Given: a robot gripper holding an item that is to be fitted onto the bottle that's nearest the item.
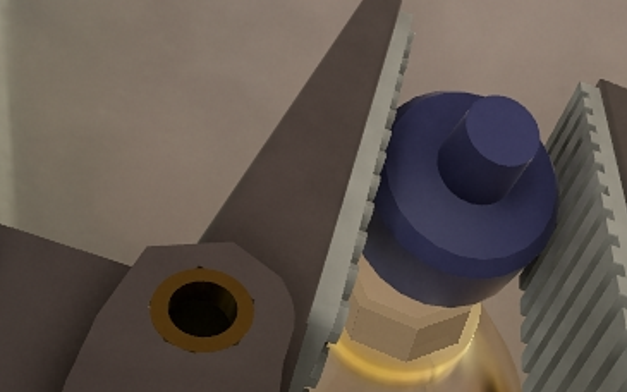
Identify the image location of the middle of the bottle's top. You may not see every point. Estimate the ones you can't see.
(414, 261)
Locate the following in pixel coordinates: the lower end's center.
(443, 210)
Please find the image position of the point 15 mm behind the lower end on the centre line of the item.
(482, 158)
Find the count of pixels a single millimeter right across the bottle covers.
7.6
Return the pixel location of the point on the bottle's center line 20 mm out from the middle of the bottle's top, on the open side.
(448, 151)
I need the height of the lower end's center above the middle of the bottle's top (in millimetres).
6.4 mm
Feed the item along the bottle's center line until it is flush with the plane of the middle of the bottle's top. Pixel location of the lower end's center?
(432, 242)
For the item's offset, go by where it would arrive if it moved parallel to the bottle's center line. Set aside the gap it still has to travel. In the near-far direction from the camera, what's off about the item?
It's too far from the camera.
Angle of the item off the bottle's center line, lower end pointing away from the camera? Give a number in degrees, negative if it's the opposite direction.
15
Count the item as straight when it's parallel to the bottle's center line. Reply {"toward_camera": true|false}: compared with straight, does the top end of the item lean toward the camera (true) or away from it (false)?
{"toward_camera": true}
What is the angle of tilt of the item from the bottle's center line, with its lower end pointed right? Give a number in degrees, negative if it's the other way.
-9
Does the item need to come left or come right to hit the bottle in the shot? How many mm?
Left, 1.6 mm
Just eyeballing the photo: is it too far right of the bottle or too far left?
It's too far right.
